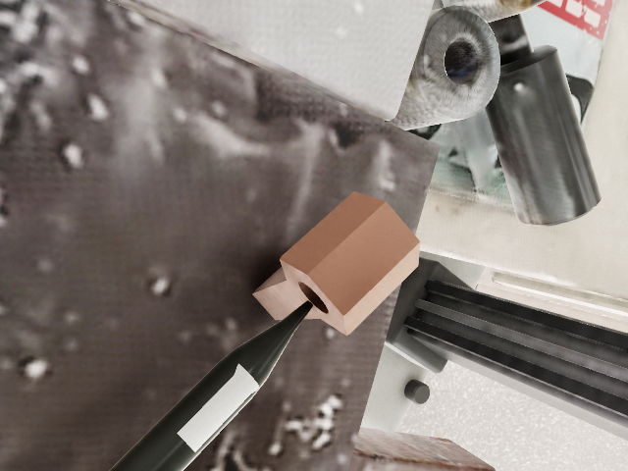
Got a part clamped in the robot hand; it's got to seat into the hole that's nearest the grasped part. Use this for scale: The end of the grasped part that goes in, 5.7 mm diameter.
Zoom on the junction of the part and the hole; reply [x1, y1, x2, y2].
[190, 240, 360, 410]
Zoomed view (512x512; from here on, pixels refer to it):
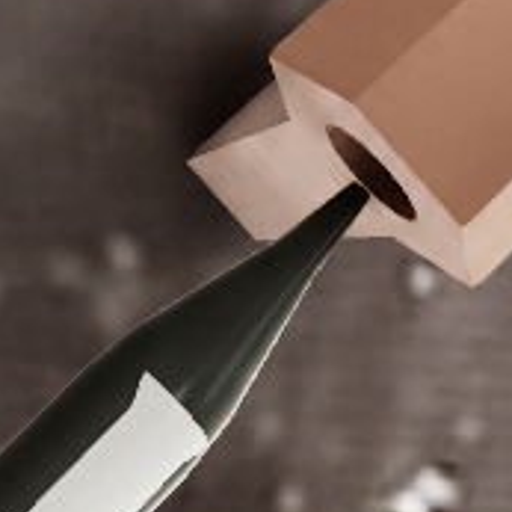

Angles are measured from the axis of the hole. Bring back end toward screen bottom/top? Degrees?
Toward screen top, 2°

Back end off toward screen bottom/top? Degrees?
Toward screen bottom, 2°

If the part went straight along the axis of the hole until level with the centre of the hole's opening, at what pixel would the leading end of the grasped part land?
(369, 181)

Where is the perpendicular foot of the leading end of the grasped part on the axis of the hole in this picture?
(361, 181)

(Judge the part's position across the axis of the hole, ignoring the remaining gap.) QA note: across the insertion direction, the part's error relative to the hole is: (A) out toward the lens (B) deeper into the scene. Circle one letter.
B

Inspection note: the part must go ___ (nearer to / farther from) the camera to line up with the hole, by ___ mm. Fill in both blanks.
Nearer to, 2 mm

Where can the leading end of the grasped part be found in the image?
(361, 190)

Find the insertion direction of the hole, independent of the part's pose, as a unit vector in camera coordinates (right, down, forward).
[0.71, -0.64, 0.29]

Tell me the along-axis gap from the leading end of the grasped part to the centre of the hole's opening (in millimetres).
1 mm

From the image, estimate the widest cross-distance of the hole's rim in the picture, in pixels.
131 px

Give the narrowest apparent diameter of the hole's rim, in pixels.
29 px

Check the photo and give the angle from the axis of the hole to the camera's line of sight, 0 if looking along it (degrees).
77 deg

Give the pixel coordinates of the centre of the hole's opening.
(370, 172)

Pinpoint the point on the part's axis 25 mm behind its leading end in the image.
(71, 485)

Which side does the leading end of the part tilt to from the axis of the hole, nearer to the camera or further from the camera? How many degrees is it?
further, 5 deg

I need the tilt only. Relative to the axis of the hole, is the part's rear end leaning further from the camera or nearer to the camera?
nearer

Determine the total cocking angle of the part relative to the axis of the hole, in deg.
5 deg
